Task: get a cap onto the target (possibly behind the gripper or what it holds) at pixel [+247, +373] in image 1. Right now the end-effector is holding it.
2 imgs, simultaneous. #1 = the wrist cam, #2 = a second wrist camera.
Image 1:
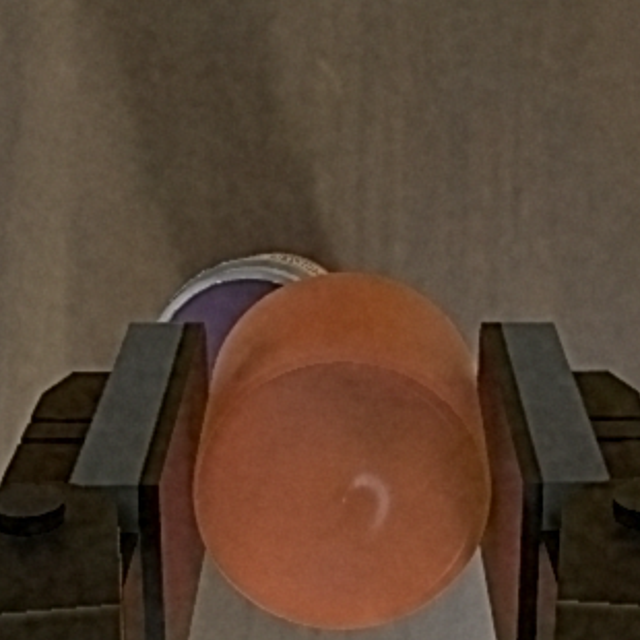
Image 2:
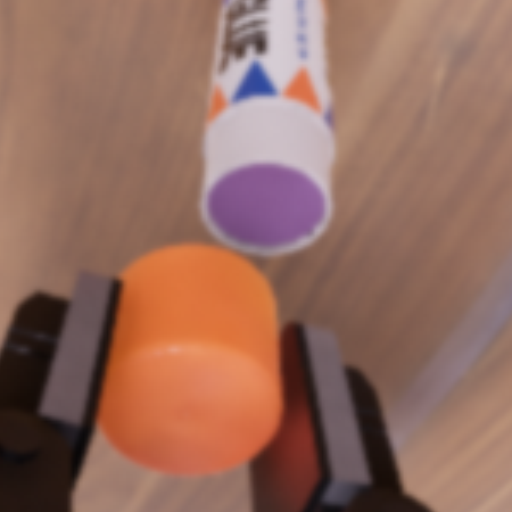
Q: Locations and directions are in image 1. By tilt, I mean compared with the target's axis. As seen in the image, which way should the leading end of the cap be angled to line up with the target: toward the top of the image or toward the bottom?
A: bottom
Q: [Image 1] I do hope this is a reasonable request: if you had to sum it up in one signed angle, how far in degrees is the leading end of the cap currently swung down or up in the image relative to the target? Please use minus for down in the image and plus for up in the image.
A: +15°
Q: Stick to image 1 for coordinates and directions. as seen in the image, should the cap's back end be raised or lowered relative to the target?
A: it should be raised.
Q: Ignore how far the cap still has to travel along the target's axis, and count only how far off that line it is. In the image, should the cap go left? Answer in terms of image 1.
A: Yes
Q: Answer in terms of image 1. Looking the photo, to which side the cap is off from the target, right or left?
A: Right
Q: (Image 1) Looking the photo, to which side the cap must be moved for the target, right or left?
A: Left
